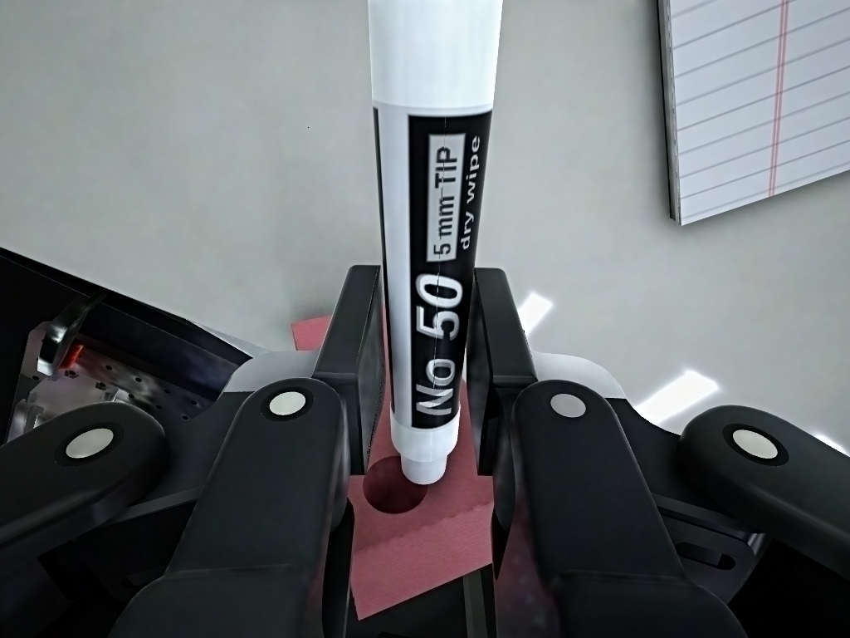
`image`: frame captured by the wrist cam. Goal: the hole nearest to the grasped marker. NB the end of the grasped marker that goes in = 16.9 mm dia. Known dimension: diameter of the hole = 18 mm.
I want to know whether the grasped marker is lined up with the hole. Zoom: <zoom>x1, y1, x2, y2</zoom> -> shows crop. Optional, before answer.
<zoom>200, 250, 540, 590</zoom>
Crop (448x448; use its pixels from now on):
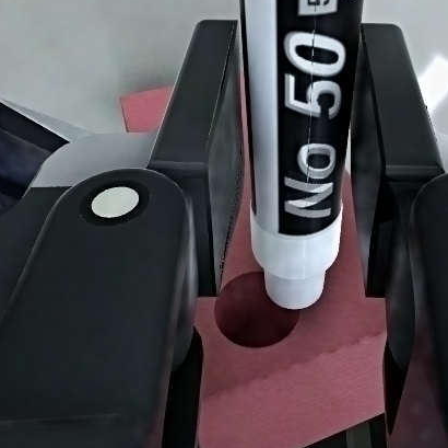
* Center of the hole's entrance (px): [257, 307]
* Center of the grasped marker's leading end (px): [294, 283]
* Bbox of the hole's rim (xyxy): [214, 271, 300, 347]
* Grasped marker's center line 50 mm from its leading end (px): [299, 83]
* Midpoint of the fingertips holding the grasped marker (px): [297, 78]
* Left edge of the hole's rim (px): [214, 308]
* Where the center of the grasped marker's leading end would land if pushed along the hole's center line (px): [294, 299]
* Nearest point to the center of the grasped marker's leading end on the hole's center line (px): [256, 291]

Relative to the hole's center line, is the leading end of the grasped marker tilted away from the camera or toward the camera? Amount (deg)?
Away, 0.4 deg

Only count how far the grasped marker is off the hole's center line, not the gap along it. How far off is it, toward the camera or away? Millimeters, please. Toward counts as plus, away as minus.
-1.6 mm

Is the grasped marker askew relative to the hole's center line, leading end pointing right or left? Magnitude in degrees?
Left, 0.7 deg
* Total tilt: 0.8 deg
